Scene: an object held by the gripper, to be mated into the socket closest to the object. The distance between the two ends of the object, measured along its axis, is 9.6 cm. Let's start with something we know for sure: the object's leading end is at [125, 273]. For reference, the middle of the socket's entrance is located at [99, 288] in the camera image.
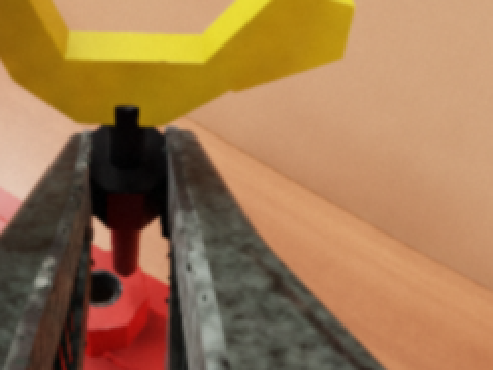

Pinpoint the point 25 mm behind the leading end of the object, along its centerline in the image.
[125, 230]
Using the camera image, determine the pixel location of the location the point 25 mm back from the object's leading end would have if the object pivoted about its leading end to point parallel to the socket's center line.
[125, 210]
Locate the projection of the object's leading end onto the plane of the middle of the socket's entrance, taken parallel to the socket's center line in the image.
[125, 280]
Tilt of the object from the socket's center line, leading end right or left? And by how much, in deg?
0°
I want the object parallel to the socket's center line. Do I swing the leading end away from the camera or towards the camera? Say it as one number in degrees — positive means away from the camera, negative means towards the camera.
-11
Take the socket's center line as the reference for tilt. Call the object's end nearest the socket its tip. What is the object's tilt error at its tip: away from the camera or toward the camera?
The tip is off by 11° away from the camera.
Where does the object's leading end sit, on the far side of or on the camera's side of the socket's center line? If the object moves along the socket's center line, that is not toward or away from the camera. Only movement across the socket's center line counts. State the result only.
far side
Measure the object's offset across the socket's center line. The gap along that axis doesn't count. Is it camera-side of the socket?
No.
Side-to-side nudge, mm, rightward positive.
-6.1 mm
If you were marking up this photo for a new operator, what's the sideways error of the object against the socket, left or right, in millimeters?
Right, 6.1 mm
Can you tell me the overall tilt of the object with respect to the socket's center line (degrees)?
11
